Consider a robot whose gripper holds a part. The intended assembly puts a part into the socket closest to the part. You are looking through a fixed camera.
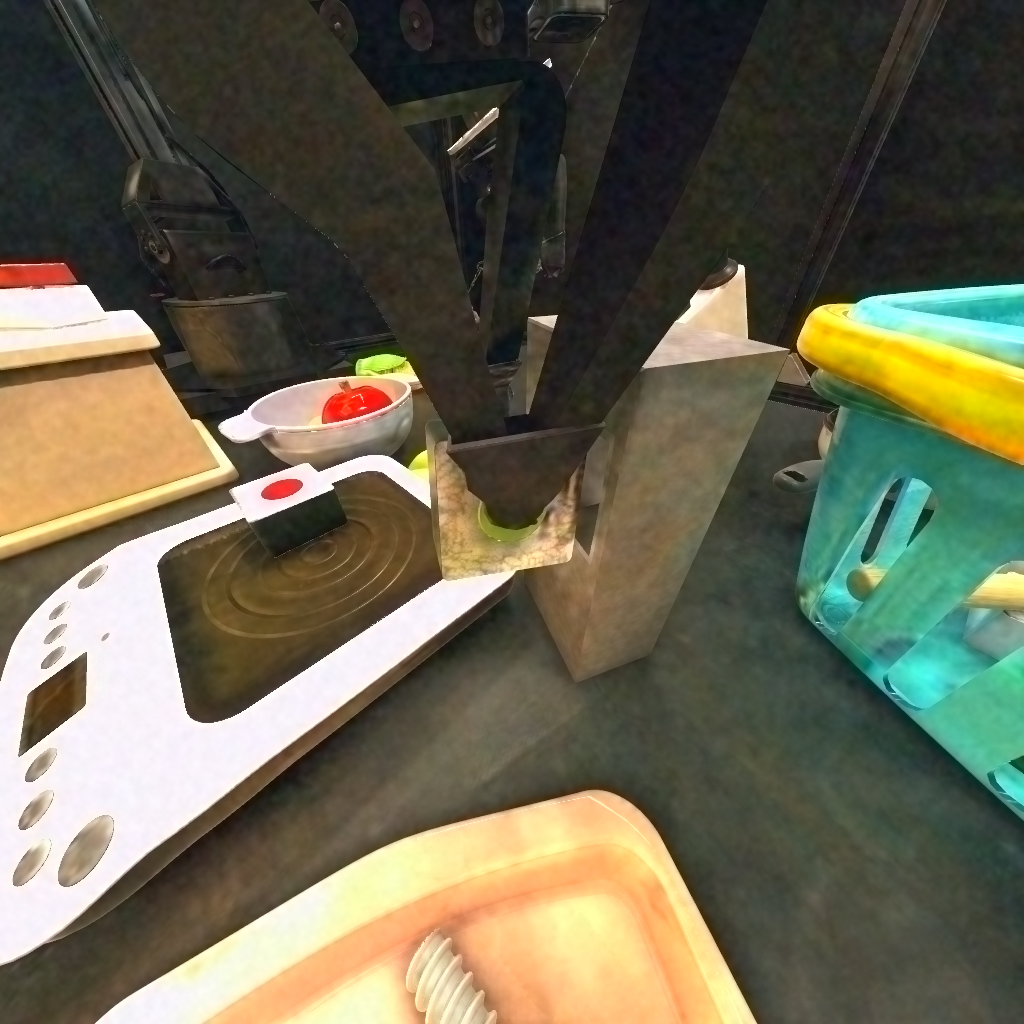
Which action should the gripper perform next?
Swing the part's back end 7° down in the image and 2° farther from the camera, pivoting on its leading end. Twist it 10° clockwise, as seen from its back end. Then guide it straight in.
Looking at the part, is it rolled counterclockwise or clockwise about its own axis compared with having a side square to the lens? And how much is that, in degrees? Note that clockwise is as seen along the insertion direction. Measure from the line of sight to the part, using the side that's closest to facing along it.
clockwise, 25°
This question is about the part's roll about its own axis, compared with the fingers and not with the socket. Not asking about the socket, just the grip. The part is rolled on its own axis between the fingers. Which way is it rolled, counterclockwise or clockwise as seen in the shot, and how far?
Counterclockwise, 12°
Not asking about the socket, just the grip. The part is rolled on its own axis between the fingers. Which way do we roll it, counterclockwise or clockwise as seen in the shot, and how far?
Clockwise, 12°
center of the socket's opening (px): [578, 485]
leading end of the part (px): [562, 488]
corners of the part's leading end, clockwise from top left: [553, 416], [590, 435], [571, 561], [542, 526]
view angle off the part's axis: 64°
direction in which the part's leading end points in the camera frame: [0.95, -0.10, 0.29]
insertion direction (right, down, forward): [0.94, -0.22, 0.25]
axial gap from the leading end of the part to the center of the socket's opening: 5 mm
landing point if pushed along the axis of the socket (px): [578, 485]
